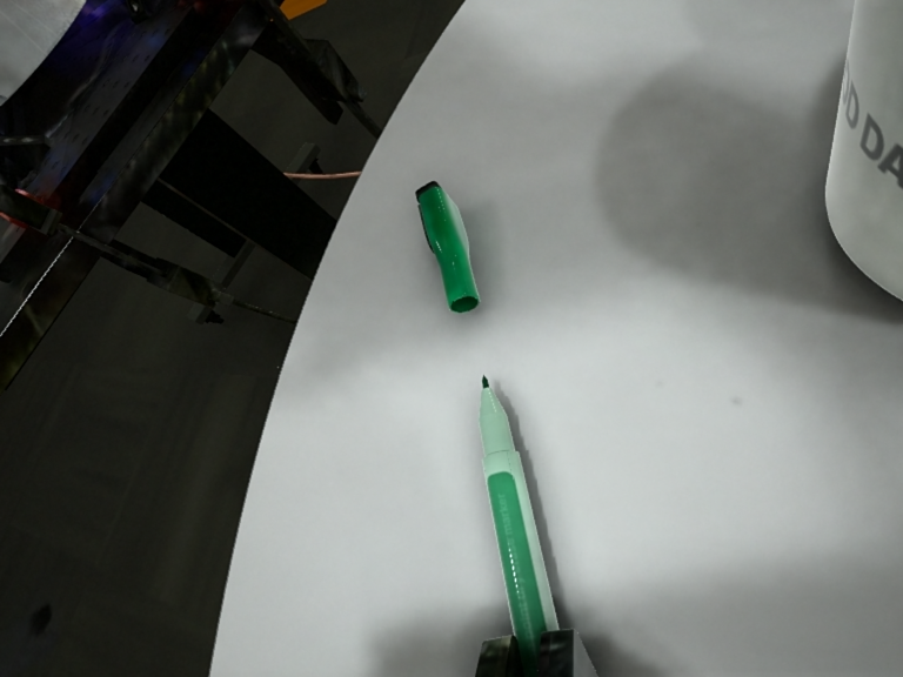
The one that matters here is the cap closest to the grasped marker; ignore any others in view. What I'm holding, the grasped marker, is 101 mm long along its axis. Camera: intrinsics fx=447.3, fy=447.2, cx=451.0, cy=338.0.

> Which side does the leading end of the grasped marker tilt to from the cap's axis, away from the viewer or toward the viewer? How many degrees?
away, 2°
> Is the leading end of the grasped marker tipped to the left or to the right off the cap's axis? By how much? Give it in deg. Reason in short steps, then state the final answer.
Leading end at (483, 374)
50 mm back along its center line: (521, 557)
If it were straight, that would be at (531, 555)
The difference has a component of 10.7 px to the left
At about 4.06 px/mm, that's 10.7 / 4.06 = 2.6 mm
Its tail end leans asin(2.6 / 50) = 3° that way, so its leading end points to the right
Final answer: right, 3°
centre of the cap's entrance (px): (464, 304)
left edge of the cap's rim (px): (450, 308)
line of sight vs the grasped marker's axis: 66°
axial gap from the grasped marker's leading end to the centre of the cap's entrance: 24.9 mm
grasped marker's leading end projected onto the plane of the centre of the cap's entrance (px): (465, 305)
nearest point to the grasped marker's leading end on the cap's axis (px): (482, 373)
